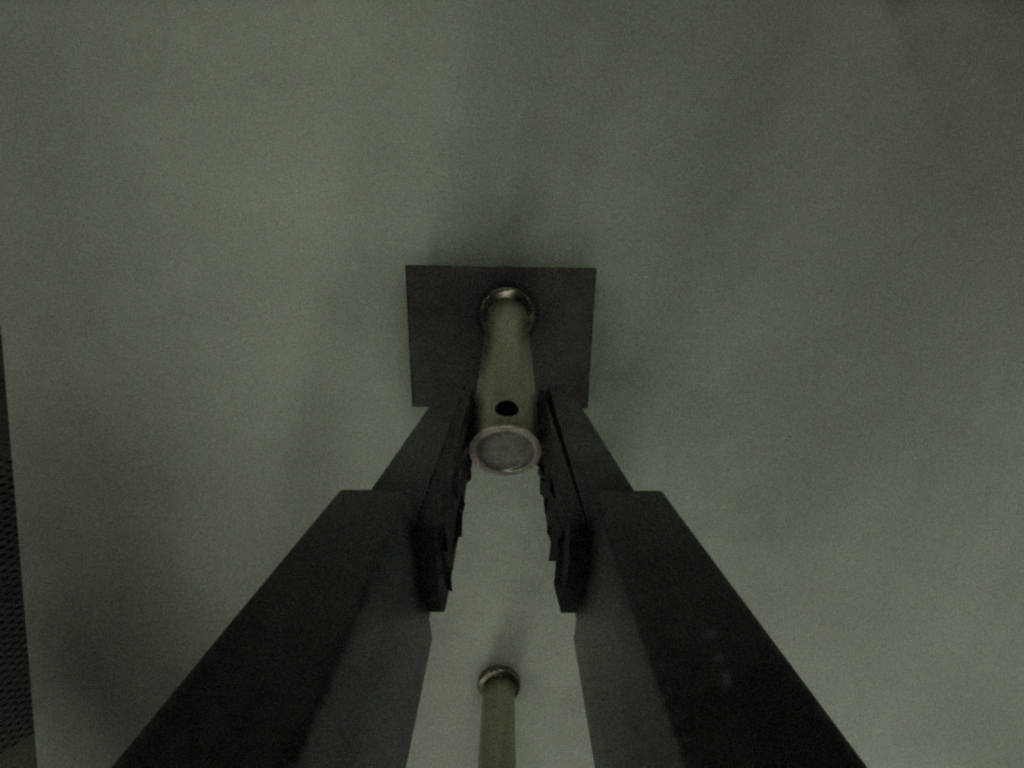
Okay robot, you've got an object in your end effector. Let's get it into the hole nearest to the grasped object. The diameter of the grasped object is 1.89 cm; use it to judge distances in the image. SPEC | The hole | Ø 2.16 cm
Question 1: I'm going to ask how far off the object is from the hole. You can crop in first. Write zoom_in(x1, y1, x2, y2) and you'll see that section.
zoom_in(320, 130, 670, 480)
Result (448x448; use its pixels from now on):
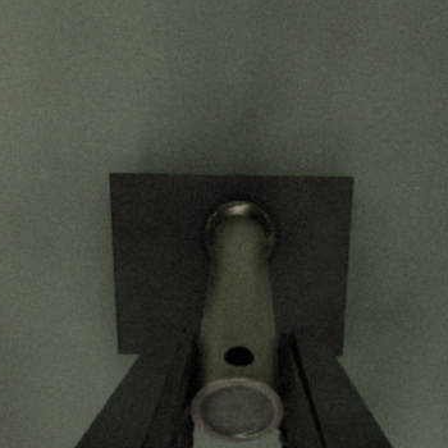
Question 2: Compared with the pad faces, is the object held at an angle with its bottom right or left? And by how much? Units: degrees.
0 degrees
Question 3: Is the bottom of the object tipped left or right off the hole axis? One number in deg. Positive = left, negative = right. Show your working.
Bottom at x=239, y=234
50 mm back along its center line: x=238, y=353
If it were straight, that would be at x=238, y=225
The difference has a component of 0.5 px left
At about 6.29 px/mm, that's 0.5 / 6.29 = 0.1 mm
Its rear end leans asin(0.1 / 50) = 0° that way
Final answer: 0
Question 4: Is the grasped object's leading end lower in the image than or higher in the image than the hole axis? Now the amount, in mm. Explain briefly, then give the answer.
Bottom at x=239, y=234, hole at x=240, y=236
Gap along the axis ≈ 13.8 mm
Pushed straight in, it lands at x=239, y=236
Its miss has a component of 0.1 px down in the image
Scale that way ≈ 3.35 px/mm
Offset = 0.1 / 3.35 = 0.0 mm
Final answer: 0.0 mm
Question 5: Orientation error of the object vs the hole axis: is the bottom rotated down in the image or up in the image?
up
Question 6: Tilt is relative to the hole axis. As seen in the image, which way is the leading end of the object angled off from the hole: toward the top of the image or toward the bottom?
top
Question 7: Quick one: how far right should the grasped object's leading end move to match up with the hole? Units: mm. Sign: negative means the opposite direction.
+0.2
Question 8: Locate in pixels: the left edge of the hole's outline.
x=205, y=236
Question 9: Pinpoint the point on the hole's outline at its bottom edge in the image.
x=240, y=271
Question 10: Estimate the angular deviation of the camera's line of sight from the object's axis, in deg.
23 degrees
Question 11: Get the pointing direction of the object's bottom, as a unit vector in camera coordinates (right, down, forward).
[-0.01, -0.59, 0.81]
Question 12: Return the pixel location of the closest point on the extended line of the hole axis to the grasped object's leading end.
x=240, y=234
